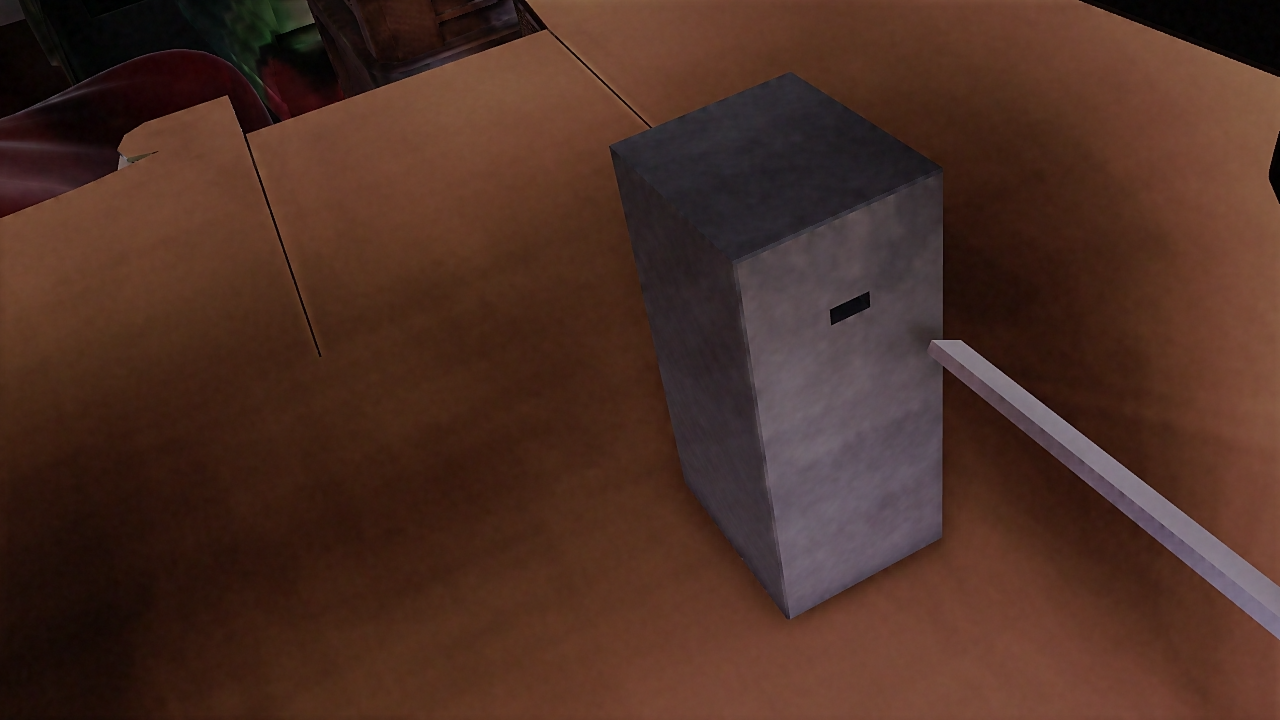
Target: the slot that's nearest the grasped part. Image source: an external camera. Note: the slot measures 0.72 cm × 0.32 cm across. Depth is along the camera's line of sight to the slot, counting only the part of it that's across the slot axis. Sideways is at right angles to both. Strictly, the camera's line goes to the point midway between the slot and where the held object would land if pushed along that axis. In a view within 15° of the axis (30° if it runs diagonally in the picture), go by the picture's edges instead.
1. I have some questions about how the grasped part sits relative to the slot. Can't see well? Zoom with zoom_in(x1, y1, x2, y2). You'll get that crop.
zoom_in(770, 230, 1090, 550)
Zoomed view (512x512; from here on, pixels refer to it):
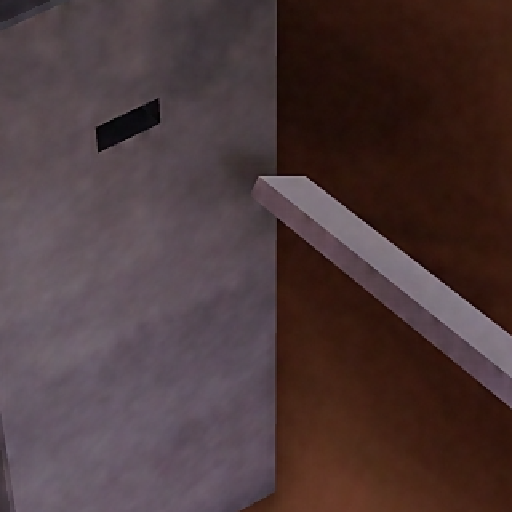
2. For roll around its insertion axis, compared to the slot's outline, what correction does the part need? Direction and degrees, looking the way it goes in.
Counterclockwise 29°
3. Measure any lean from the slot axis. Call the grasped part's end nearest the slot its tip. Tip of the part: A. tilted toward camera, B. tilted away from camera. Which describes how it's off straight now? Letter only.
A
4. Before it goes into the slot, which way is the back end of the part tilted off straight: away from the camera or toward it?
The back end is tilted 2° away from the camera.
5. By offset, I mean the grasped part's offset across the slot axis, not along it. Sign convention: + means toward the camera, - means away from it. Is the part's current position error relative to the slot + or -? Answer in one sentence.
The error is -.
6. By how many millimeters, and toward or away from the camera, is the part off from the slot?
2.8 mm away from the camera.
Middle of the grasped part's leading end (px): (277, 185)
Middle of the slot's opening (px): (128, 125)
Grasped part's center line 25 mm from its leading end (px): (484, 349)
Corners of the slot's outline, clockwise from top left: (95, 127), (159, 97), (160, 123), (97, 153)
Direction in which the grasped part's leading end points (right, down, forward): [-0.46, -0.53, 0.71]
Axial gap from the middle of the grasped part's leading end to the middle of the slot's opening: 15.6 mm
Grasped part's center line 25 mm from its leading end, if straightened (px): (477, 349)
